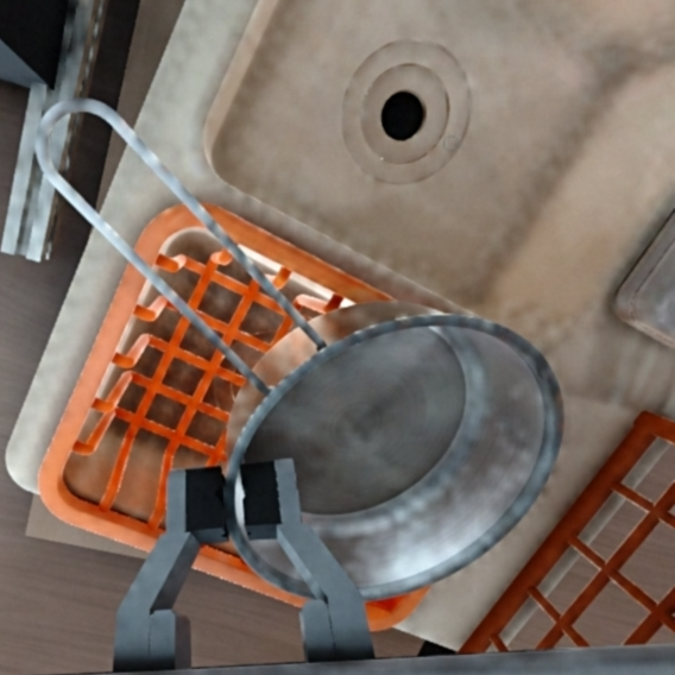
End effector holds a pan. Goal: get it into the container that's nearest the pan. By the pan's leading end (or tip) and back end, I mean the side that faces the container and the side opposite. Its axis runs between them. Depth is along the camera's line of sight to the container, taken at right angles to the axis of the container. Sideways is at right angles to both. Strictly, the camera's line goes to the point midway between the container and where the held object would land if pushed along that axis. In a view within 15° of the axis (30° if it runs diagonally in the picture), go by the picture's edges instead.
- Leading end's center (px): (355, 424)
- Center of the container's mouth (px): (298, 450)
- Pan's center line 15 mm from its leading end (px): (375, 451)
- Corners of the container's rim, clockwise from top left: (175, 210), (550, 399), (388, 626), (47, 500)
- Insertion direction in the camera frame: [-0.05, -0.28, 0.96]
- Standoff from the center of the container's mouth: 9 mm
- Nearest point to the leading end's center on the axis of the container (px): (304, 462)
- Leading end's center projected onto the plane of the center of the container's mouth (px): (346, 413)
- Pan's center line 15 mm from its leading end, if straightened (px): (371, 445)

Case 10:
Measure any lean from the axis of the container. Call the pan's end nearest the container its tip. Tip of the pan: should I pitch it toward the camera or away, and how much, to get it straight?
Away, 10°

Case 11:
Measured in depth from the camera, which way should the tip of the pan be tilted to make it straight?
Away from the camera

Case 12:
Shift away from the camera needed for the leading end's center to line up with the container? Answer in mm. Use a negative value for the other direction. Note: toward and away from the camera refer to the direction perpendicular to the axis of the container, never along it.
3

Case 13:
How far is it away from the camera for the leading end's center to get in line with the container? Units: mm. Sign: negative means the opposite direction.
3
